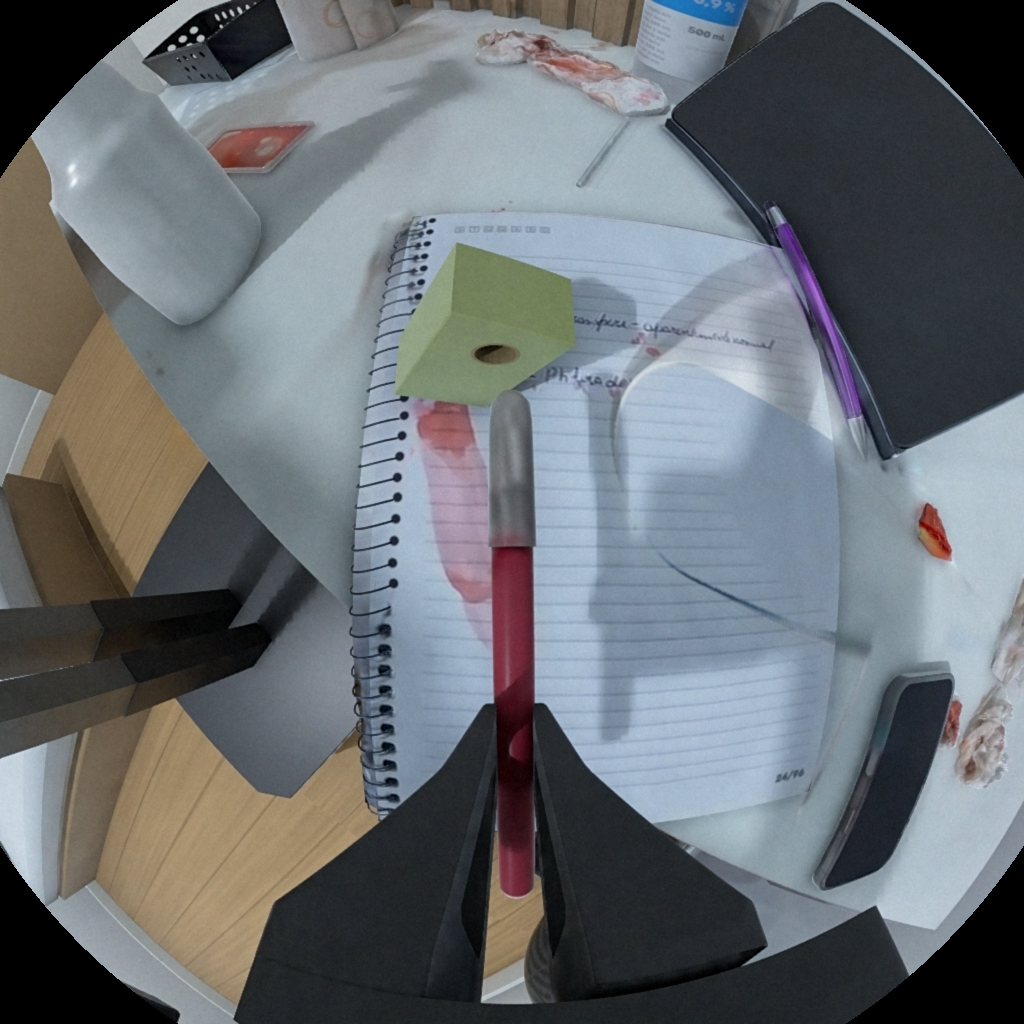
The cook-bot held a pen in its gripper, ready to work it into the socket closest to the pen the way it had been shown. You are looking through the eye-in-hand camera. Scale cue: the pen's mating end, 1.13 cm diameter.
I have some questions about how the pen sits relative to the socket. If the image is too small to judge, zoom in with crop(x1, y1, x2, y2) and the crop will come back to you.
crop(430, 300, 700, 570)
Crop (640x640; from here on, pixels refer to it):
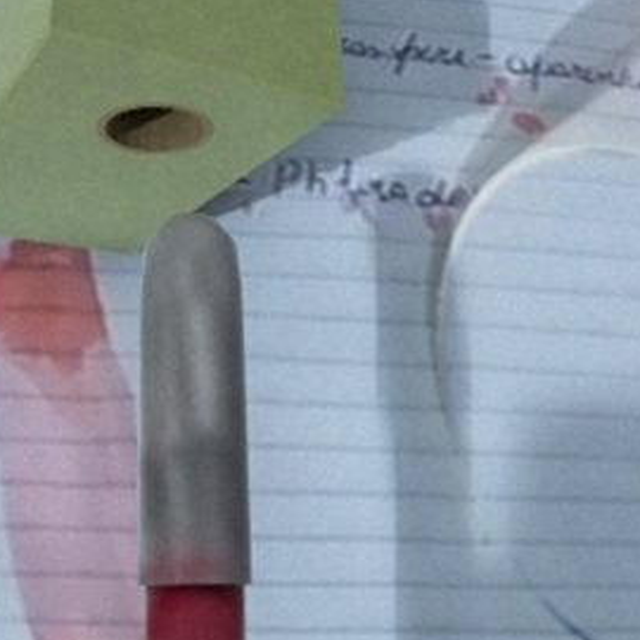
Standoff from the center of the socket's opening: 13.9 mm
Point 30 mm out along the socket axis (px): [152, 368]
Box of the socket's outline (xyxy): [104, 106, 205, 151]
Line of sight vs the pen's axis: 66 deg
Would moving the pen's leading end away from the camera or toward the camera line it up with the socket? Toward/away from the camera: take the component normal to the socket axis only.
Away
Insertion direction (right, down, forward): [0.00, -1.00, 0.10]
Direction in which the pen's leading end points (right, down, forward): [-0.01, -0.99, 0.13]
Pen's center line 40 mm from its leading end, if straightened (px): [189, 580]
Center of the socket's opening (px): [155, 129]
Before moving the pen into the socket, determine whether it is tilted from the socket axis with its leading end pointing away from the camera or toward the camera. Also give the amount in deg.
Away, 2 deg
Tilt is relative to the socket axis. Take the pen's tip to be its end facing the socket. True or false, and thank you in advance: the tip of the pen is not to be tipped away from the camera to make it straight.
True
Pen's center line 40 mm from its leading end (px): [195, 580]
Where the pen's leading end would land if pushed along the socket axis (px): [190, 109]
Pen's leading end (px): [190, 218]
